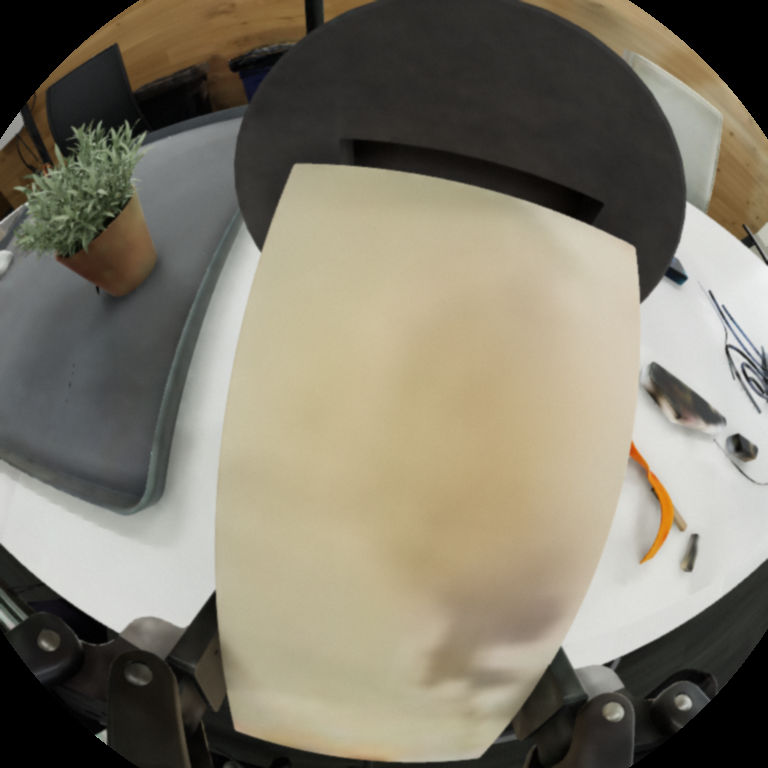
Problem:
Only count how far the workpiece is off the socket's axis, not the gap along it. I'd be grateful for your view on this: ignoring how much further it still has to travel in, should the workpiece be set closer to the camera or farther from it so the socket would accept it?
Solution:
farther
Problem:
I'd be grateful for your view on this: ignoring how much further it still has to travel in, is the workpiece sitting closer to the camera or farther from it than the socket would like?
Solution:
closer
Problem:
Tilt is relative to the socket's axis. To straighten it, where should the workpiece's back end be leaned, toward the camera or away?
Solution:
It should be leaned toward the camera.
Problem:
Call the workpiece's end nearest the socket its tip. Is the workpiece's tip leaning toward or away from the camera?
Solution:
It's leaning toward the camera.
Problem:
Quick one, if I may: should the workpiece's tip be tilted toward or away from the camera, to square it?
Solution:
Away
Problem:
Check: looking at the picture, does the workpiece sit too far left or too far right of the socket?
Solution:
Too far left
